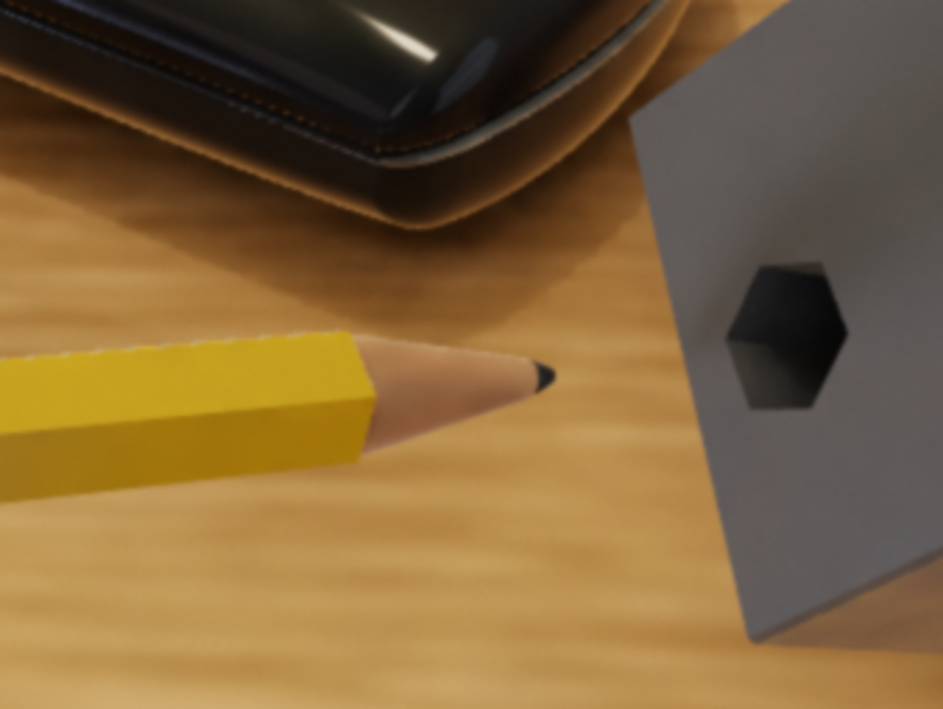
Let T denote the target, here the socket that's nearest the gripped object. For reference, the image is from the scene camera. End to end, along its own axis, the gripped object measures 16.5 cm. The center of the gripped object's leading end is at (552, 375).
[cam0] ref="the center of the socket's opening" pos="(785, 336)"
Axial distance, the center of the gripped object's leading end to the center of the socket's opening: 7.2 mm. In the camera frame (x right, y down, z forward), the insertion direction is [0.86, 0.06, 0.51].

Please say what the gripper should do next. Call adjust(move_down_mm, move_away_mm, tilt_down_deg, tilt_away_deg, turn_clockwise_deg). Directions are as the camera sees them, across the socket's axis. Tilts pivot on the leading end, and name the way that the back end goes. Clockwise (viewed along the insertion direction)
adjust(-3.4, -9.4, -9, 1, 0)
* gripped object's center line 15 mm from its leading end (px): (322, 398)
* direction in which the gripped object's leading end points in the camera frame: [0.86, -0.10, 0.50]
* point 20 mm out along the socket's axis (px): (479, 297)
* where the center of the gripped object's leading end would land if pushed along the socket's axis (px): (653, 386)
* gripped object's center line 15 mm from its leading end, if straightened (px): (322, 350)
